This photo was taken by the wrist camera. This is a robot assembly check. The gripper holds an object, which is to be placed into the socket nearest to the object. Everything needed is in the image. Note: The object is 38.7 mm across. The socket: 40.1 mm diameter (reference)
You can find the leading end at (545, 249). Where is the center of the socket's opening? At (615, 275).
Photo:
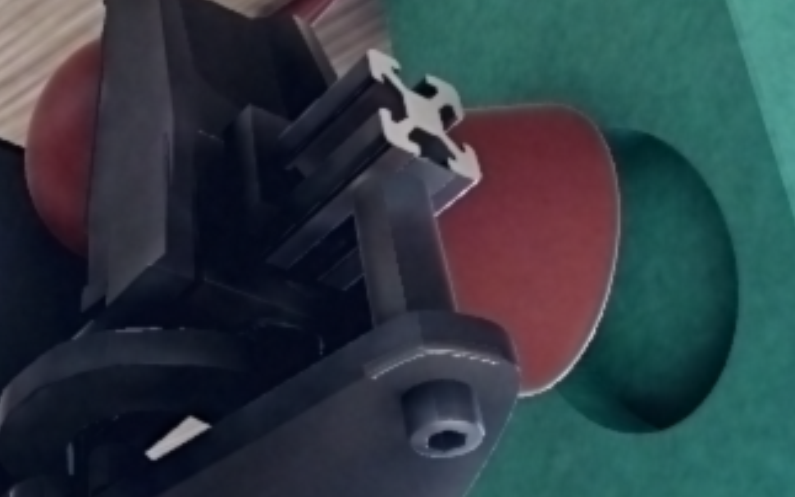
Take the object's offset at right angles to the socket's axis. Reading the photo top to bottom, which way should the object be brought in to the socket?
Toward the bottom
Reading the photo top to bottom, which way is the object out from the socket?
Toward the top
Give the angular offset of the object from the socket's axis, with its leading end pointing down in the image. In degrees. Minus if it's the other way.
9
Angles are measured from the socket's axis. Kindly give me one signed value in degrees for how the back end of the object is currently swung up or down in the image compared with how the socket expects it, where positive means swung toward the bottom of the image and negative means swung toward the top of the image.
-9°
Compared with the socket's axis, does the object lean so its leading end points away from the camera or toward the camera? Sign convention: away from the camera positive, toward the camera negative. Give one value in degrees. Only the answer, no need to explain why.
-13
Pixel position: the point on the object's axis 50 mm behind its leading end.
(191, 151)
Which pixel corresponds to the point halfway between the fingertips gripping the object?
(112, 85)
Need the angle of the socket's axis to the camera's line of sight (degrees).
46 degrees
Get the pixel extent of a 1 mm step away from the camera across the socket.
5.5
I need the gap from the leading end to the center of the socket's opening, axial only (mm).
12 mm
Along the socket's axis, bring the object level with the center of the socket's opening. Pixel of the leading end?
(615, 256)
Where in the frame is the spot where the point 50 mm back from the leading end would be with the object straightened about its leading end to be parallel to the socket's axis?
(212, 215)
